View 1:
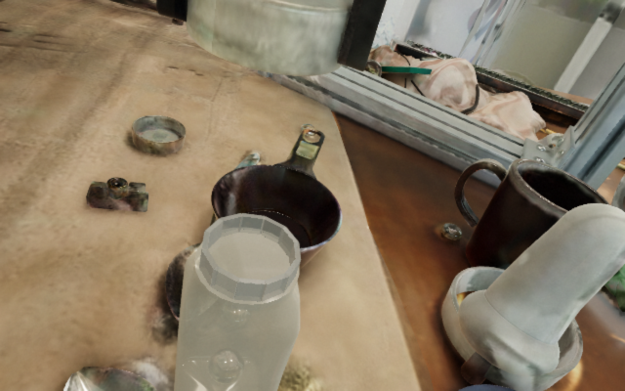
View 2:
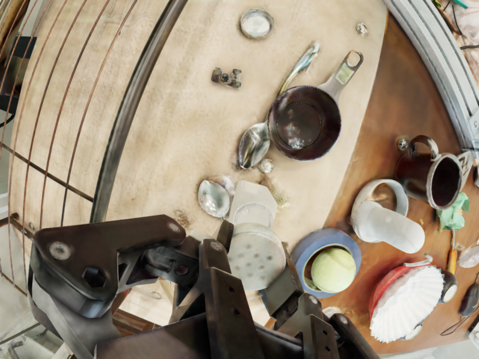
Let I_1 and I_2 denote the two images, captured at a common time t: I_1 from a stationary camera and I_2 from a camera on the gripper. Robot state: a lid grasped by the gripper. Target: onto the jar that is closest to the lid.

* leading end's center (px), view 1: (267, 44)
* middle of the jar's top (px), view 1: (252, 245)
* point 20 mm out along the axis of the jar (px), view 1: (263, 201)
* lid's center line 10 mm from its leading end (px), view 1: (274, 4)
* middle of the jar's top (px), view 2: (253, 223)
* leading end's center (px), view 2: (249, 251)
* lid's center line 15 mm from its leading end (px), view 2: (249, 263)
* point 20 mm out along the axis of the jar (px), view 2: (254, 232)
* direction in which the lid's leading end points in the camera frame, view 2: [0.03, -0.17, 0.98]
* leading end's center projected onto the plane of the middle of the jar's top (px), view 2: (247, 217)
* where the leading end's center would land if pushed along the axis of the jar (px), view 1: (231, 235)
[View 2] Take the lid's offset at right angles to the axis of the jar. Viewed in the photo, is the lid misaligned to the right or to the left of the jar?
Left
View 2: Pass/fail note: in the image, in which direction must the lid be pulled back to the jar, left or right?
Right
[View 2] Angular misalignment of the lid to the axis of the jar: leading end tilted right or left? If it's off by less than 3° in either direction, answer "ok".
ok
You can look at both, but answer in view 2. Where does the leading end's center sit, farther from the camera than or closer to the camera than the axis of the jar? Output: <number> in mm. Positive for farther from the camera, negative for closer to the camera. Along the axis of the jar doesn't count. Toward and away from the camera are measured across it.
-7.1
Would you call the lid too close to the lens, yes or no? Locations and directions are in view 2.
Yes
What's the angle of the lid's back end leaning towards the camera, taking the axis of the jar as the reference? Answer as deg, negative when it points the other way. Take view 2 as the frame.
-1
